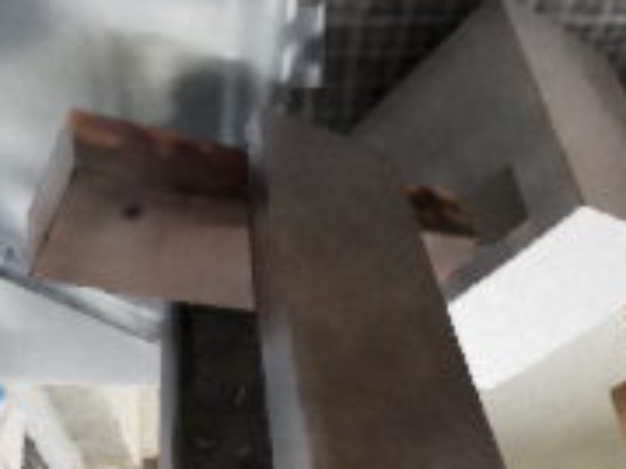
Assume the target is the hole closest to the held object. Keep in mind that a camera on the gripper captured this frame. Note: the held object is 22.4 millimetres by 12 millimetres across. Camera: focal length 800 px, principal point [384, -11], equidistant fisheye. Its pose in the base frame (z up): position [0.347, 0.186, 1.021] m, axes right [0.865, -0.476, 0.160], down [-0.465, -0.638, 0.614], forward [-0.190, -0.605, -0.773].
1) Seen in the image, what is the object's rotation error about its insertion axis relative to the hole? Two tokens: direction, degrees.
anticlockwise 11

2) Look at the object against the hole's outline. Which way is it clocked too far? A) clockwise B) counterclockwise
B

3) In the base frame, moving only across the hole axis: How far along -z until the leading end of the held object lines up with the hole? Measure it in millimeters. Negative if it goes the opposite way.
10.8

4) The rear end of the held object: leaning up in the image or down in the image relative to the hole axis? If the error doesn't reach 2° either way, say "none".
Down

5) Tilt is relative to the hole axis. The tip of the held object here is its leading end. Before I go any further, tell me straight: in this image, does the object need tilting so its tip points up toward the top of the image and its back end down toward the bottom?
No

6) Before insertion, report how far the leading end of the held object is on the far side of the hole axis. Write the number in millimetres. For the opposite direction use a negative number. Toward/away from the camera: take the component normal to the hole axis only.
-6.7

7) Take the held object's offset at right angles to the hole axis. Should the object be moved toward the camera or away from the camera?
away from the camera

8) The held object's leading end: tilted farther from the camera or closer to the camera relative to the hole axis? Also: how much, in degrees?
1° farther

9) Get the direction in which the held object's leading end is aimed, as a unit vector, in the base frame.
[0.45, -0.89, -0.11]

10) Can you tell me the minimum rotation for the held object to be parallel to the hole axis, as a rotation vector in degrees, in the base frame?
[-6, -2, -5]

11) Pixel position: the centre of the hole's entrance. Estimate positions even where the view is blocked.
[475, 224]

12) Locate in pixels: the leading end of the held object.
[430, 258]

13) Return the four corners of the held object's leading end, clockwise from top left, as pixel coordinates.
[451, 190], [480, 239], [409, 324], [385, 274]

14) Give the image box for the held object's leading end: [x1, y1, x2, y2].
[385, 190, 480, 324]

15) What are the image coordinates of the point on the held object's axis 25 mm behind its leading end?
[308, 242]

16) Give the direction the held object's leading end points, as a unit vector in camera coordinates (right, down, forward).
[0.79, 0.29, 0.54]

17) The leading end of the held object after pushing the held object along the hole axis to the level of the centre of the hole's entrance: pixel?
[484, 274]

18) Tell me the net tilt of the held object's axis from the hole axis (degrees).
8

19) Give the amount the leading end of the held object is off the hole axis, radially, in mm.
10.9
